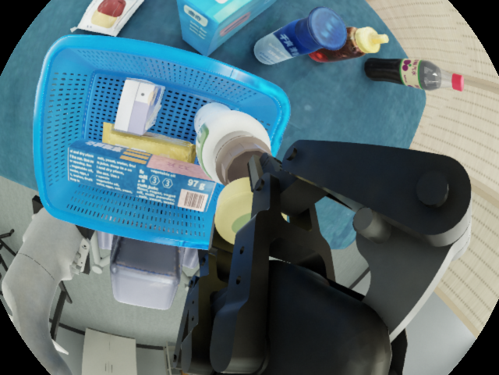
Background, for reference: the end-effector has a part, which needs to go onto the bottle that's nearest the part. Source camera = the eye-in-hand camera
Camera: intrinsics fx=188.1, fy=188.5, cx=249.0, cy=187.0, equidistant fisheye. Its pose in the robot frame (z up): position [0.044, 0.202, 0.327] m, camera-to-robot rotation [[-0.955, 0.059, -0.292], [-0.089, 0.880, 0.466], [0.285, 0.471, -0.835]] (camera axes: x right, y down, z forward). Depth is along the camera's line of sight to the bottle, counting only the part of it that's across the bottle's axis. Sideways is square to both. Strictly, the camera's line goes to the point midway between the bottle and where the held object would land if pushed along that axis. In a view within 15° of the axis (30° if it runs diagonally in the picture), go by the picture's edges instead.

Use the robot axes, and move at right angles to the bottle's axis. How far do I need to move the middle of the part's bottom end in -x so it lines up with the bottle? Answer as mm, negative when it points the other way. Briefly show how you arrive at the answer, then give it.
Move right ≈ 10.9 mm, along [-0.85, -0.53, 0.00]
Move away from the camera ≈ -11.9 mm, along [-0.53, 0.85, 0.00]
x: 10.9 × -0.85 + -11.9 × -0.53 = -3.0 mm
Answer: 3.0
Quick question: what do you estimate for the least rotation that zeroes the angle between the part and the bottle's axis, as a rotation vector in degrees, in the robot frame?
[2, -13, 0]
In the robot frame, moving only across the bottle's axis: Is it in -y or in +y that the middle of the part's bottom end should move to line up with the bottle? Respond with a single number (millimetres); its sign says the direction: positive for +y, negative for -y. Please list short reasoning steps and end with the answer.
Move right ≈ 10.9 mm, along [-0.85, -0.53, 0.00]
Move away from the camera ≈ -11.9 mm, along [-0.53, 0.85, 0.00]
y: 10.9 × -0.53 + -11.9 × 0.85 = -15.9 mm
Answer: -15.9
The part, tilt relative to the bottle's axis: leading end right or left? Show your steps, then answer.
Leading end at [249, 204]
10 mm back along its center line: [250, 215]
If it were straight, that would be at [254, 214]
The difference has a component of 3.7 px left
At about 1.73 px/mm, that's 3.7 / 1.73 = 2.1 mm
Its tail end leans asin(2.1 / 10) = 12° that way, so its leading end points right
Answer: Right
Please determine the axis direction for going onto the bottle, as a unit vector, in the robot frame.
[0.00, 0.00, -1.00]
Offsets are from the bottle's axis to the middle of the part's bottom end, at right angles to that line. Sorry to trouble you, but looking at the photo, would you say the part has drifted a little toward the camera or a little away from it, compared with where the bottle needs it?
away
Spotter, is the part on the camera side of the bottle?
No
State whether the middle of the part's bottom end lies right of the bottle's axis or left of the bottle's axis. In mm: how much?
Left, 10.9 mm
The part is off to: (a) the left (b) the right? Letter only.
a
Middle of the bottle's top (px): [251, 174]
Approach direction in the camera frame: [-0.28, -0.47, 0.84]
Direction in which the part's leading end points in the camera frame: [-0.06, -0.50, 0.86]
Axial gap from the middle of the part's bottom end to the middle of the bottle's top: 10.7 mm
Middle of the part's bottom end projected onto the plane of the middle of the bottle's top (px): [244, 196]
